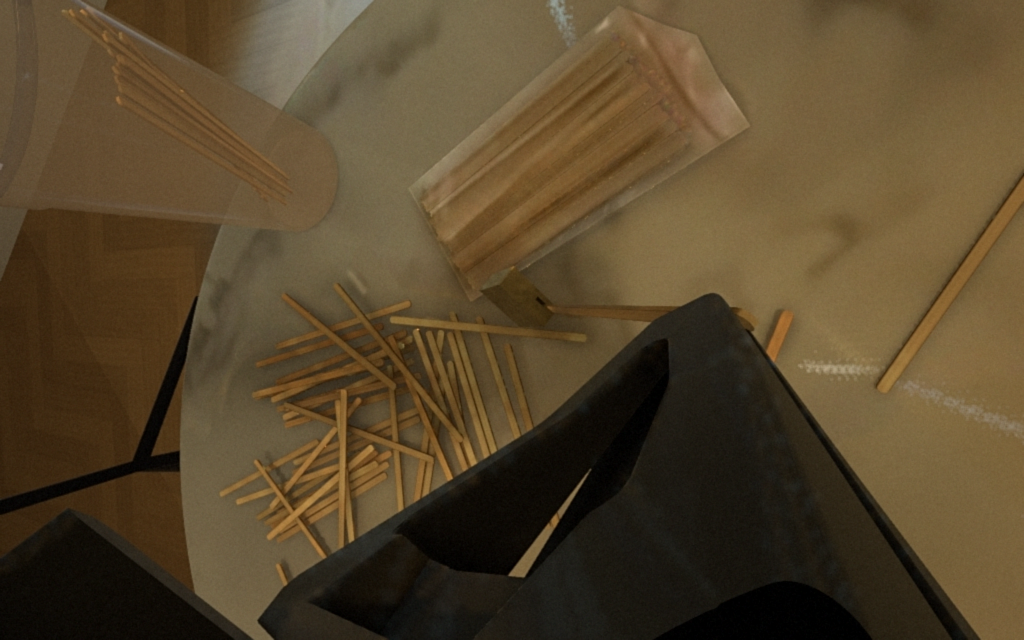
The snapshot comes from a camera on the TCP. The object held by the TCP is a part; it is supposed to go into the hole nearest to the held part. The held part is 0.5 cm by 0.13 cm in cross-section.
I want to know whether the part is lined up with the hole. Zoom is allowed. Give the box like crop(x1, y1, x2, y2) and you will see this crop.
crop(520, 250, 620, 350)
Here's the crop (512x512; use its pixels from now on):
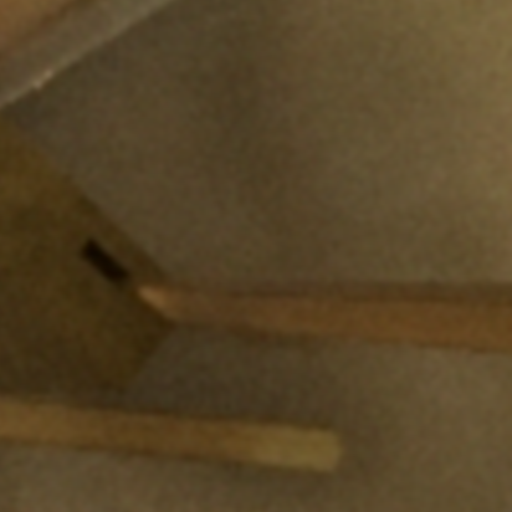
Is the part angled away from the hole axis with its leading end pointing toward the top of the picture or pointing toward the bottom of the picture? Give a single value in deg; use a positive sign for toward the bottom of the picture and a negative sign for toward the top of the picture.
-2
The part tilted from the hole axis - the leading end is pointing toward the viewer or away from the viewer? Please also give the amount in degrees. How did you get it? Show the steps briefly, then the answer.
If it were straight, the part would be seen about 27° from end-on
It's seen about 14° from end-on
Its back end leans 27 - 14 = 13° toward the viewer, so its leading end points away from the viewer
Final answer: away, 13 deg
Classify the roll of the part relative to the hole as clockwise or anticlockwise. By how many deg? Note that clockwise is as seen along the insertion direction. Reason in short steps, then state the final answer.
Across its leading end, its midline runs from (153, 305) to (161, 294)
Matched to the hole, that would run from (153, 305) to (161, 294)
So it's rolled about 0°
Final answer: 0 deg
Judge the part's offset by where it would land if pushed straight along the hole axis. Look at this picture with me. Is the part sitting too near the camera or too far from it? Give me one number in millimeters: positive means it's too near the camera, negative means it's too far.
-4.4 mm
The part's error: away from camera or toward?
Away from the camera.
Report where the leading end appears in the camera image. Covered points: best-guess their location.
(157, 300)
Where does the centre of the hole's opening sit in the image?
(105, 265)
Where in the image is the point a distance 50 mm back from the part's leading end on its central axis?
(334, 310)
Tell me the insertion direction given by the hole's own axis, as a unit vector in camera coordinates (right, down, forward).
[-0.36, 0.02, 0.93]
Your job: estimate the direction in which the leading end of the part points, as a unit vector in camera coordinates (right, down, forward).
[-0.16, -0.04, 0.99]
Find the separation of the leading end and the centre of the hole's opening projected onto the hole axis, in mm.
1.1 mm
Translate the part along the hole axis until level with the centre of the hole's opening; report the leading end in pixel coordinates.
(152, 300)
